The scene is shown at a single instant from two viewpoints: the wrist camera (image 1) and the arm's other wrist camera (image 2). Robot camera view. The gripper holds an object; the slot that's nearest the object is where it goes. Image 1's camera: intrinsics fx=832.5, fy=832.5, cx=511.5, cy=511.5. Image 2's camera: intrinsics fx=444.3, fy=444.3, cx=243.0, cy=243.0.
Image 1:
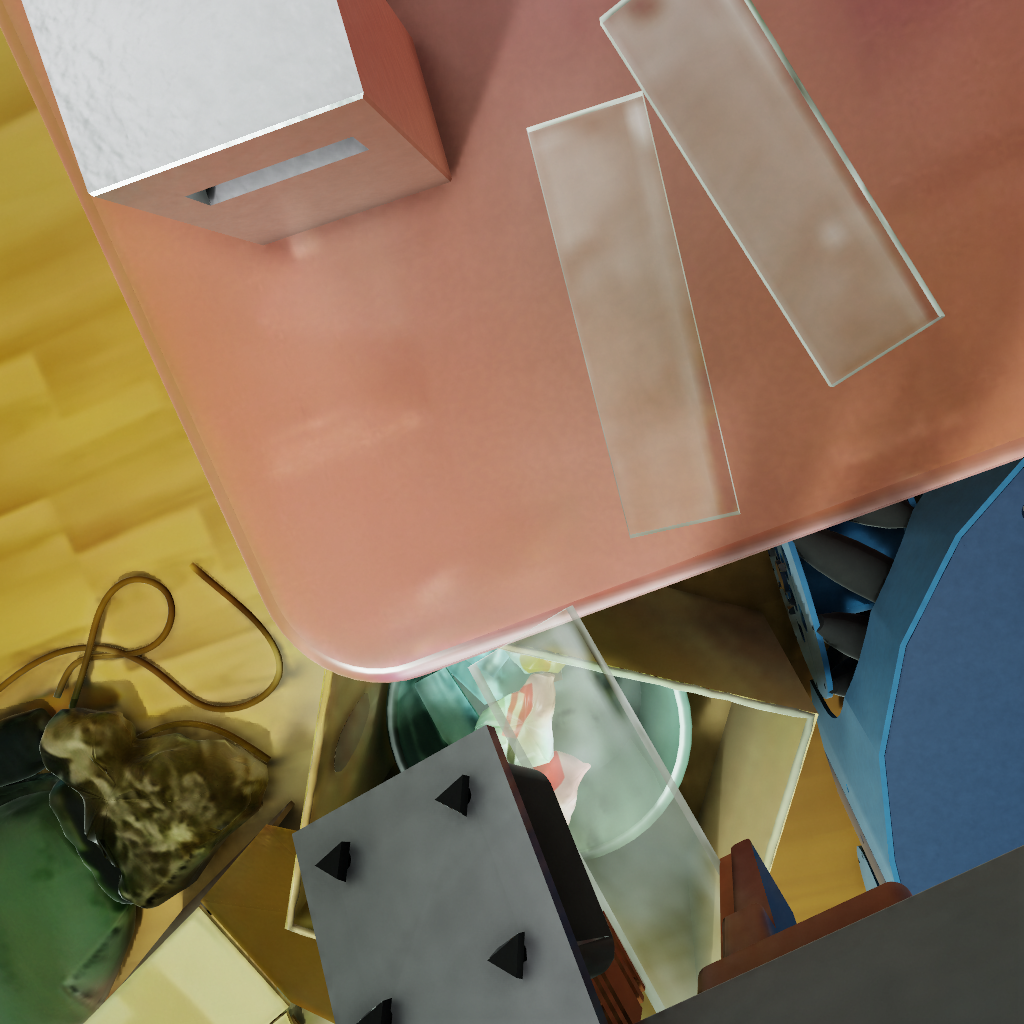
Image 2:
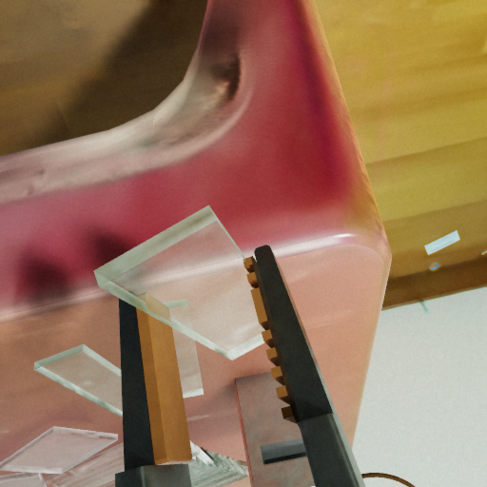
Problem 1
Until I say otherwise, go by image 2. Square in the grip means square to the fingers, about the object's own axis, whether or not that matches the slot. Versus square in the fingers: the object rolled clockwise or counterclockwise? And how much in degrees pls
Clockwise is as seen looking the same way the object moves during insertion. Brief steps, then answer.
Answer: Across its leading end, its midline runs from (230, 356) to (290, 322)
Square in the fingers, that would run from (227, 349) to (292, 329)
So it's rolled about 12° counterclockwise
Answer: 12° counterclockwise

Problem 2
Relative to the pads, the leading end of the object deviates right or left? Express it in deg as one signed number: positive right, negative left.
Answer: 0

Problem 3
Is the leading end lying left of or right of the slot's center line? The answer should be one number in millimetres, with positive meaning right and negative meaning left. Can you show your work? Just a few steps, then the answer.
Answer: Leading end at (260, 339), slot at (291, 449)
Gap along the axis ≈ 96.0 mm
Pushed straight in, it lands at (258, 428)
Its miss has a component of 35.3 px left
Scale that way ≈ 1.9 px/mm
Offset = 35.3 / 1.9 = 18.6 mm
Answer: -18.6

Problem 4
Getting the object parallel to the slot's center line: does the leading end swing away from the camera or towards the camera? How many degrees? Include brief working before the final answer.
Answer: Leading end at (260, 339)
50 mm back along its center line: (219, 305)
If it were straight, that would be at (261, 254)
The difference has a component of 47.3 px towards the camera
At about 2.83 px/mm, that's 47.3 / 2.83 = 16.7 mm
Its rear end leans asin(16.7 / 50) = 20° that way, so its leading end points away from the camera
Answer: 20° towards

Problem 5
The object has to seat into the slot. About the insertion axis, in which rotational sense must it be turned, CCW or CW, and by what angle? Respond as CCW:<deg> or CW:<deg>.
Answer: CW:13

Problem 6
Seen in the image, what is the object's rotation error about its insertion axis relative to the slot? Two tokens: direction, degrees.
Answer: anticlockwise 13

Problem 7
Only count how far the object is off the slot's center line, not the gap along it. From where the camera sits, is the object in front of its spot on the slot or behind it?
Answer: behind
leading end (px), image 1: (519, 636)
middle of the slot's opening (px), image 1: (278, 172)
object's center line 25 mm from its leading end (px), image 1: (581, 746)
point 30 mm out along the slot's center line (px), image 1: (330, 340)
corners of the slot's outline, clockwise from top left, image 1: (184, 196), (352, 136), (369, 149), (210, 205)
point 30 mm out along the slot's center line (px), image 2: (295, 429)
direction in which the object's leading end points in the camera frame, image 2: [0.26, 0.38, 0.89]
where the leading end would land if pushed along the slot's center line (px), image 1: (379, 162)
